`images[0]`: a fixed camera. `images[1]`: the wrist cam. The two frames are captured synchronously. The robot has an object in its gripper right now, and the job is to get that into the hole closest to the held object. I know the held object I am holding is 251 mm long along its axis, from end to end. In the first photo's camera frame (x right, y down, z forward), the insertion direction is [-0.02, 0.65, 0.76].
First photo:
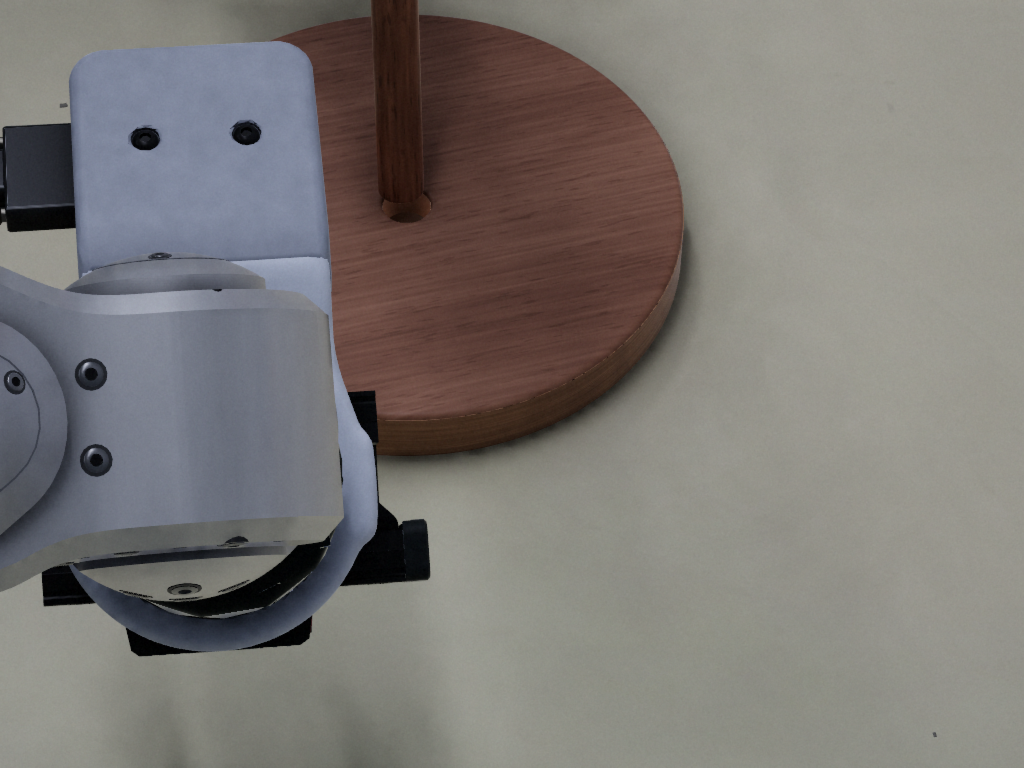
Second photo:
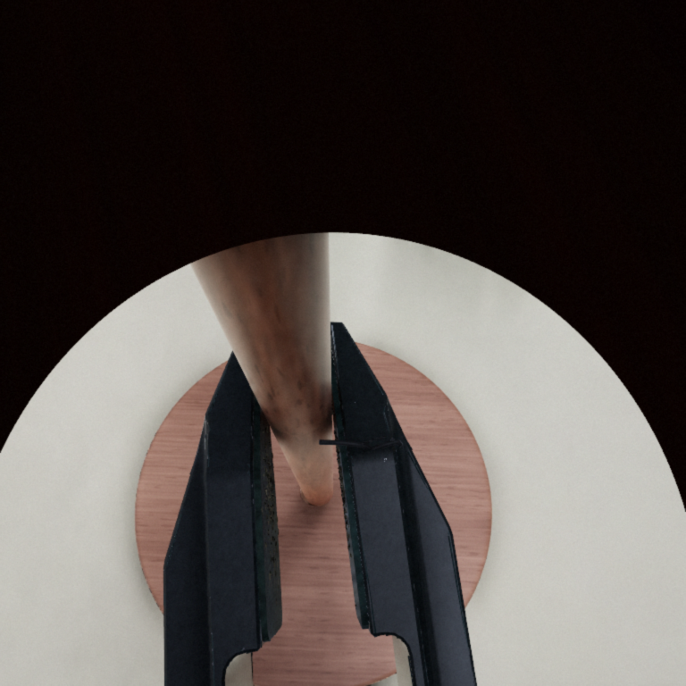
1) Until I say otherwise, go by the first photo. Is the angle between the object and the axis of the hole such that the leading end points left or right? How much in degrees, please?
1 degree right
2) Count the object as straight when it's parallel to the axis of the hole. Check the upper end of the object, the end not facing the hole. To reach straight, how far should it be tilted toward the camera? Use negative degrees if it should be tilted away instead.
10°
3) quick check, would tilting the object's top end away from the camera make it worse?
yes
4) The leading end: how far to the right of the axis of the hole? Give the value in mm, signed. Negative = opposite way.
-1.4
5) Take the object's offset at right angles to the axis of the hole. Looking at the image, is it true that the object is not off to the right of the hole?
Yes
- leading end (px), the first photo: (401, 191)
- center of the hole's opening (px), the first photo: (406, 203)
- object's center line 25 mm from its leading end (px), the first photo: (398, 112)
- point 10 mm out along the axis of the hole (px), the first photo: (406, 177)
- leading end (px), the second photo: (318, 490)
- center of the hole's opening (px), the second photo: (315, 489)
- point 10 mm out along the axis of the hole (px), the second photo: (316, 482)
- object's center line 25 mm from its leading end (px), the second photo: (316, 483)
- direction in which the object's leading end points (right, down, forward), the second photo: [-0.01, 0.33, 0.94]
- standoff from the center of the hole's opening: 3.9 mm
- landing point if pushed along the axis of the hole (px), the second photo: (318, 493)
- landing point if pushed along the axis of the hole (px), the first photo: (401, 201)
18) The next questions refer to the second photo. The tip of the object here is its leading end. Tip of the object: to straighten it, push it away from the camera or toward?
Toward
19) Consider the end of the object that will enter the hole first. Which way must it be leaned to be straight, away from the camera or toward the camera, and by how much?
Toward the camera, 10°
